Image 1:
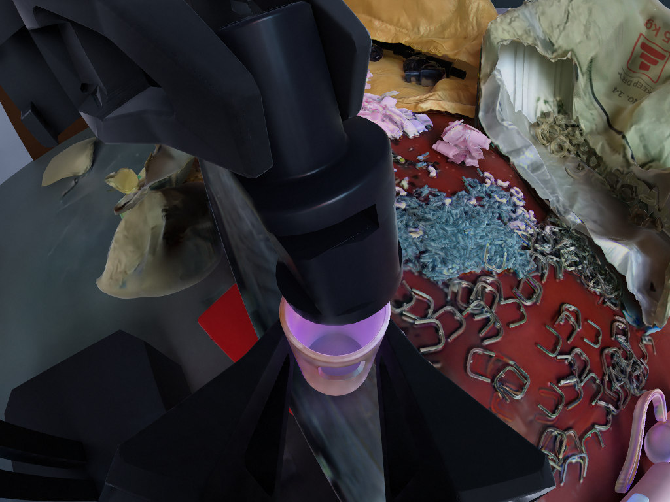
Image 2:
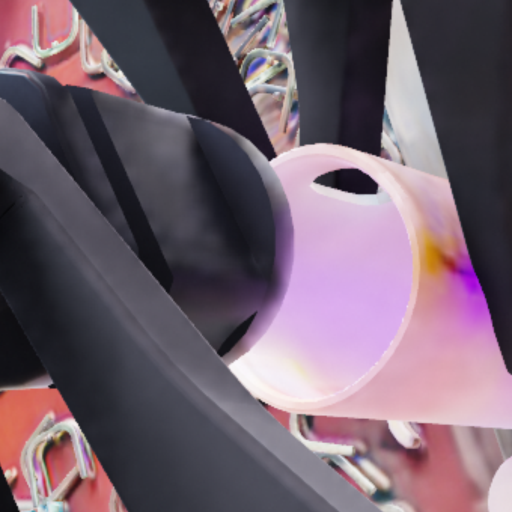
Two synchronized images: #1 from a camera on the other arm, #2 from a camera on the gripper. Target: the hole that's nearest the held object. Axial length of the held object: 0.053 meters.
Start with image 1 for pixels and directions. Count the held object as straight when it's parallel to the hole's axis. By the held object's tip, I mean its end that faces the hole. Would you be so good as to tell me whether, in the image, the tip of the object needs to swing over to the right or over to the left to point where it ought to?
It needs to swing 12° over to the left.

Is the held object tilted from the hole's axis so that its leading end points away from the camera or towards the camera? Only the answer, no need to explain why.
Towards

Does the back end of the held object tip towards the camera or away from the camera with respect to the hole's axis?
Away
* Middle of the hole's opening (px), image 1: [335, 306]
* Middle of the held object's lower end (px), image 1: [341, 272]
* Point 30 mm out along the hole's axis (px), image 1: [334, 239]
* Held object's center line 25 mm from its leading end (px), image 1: [310, 183]
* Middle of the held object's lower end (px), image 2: [179, 247]
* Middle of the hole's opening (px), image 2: [303, 276]
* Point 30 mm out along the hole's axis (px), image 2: [114, 239]
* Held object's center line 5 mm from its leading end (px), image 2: [154, 245]
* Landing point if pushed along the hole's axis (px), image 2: [293, 270]
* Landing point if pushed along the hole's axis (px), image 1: [340, 308]
